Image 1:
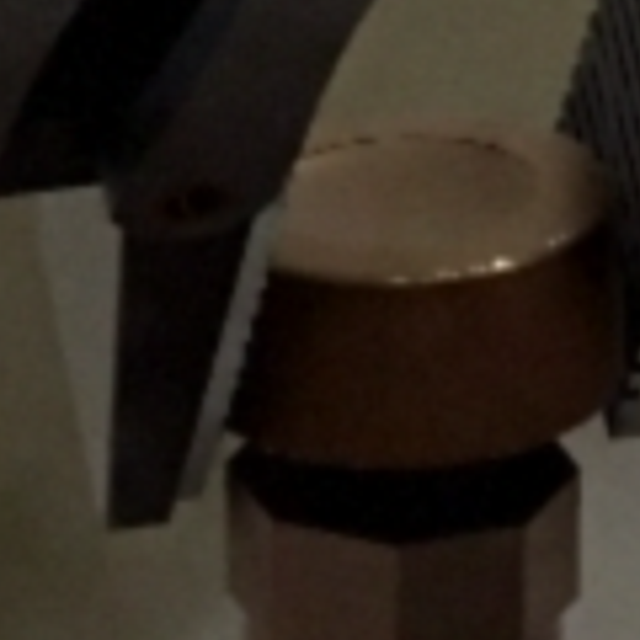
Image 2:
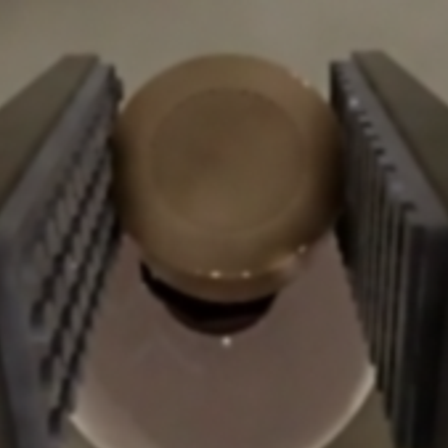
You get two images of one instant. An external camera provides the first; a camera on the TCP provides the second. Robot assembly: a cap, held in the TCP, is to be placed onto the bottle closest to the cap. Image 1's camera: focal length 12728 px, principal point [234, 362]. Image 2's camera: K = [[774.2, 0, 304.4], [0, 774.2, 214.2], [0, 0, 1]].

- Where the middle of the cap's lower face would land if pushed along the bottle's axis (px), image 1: [411, 429]
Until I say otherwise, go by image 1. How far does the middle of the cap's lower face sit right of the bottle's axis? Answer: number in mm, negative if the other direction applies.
0.6
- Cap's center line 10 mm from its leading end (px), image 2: [229, 172]
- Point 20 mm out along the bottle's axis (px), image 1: [403, 199]
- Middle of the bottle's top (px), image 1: [402, 464]
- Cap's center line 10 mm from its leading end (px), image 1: [405, 250]
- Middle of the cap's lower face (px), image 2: [230, 198]
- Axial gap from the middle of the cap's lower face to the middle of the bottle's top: 3.4 mm
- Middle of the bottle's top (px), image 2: [218, 238]
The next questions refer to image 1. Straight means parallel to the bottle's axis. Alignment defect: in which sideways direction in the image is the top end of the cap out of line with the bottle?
Left
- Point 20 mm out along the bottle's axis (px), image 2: [217, 202]
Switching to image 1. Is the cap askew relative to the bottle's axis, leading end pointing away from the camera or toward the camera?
Toward
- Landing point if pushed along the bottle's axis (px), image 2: [230, 205]
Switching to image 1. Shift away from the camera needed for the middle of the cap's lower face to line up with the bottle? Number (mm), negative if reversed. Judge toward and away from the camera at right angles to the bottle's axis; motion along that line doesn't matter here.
-5.1
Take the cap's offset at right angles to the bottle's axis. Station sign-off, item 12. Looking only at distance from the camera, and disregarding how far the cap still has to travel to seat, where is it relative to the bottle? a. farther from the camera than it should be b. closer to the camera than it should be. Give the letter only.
a
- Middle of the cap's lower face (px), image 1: [411, 385]
